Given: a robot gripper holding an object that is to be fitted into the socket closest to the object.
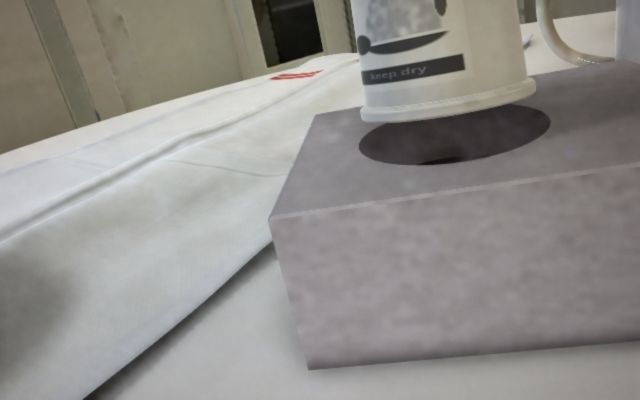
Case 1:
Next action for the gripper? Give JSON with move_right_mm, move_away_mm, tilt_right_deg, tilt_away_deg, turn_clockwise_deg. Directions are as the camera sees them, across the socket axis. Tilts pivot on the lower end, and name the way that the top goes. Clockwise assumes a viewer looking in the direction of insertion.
{"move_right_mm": 0.4, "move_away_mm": -3.1, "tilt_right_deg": 1, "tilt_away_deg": -8, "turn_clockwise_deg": 0}
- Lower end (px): (445, 105)
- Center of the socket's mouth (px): (449, 130)
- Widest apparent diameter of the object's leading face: 177 px
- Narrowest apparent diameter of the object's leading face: 21 px
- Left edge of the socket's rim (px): (359, 143)
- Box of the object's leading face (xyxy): [361, 88, 535, 123]
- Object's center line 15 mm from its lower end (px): (437, 48)
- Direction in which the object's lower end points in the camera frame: [0.19, 0.95, 0.25]
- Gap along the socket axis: 6.3 mm
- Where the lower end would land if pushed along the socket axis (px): (447, 127)
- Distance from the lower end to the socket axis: 3.1 mm
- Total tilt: 8°
